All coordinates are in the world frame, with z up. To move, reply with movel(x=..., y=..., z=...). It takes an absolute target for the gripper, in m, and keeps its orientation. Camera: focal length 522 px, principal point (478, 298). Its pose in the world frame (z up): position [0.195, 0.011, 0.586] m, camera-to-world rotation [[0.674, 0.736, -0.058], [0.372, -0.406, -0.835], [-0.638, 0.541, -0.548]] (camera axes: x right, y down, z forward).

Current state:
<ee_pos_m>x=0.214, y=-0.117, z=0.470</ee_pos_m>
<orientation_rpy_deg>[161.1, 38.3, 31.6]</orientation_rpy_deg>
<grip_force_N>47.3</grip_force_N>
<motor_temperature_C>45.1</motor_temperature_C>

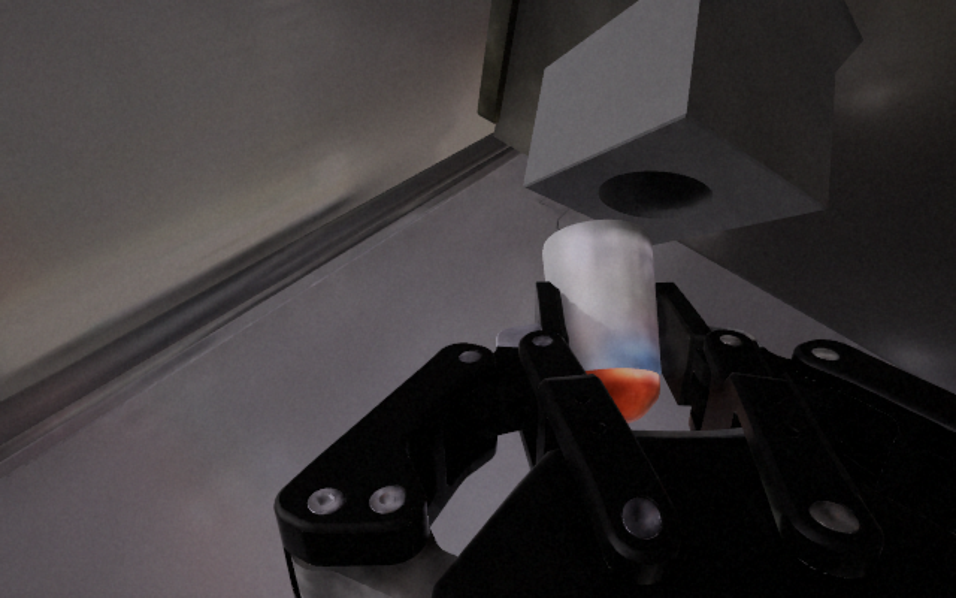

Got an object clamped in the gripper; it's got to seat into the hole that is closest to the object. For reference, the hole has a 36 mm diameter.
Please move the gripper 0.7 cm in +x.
movel(x=0.221, y=-0.117, z=0.470)
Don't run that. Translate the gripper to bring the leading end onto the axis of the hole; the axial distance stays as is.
movel(x=0.226, y=-0.108, z=0.464)
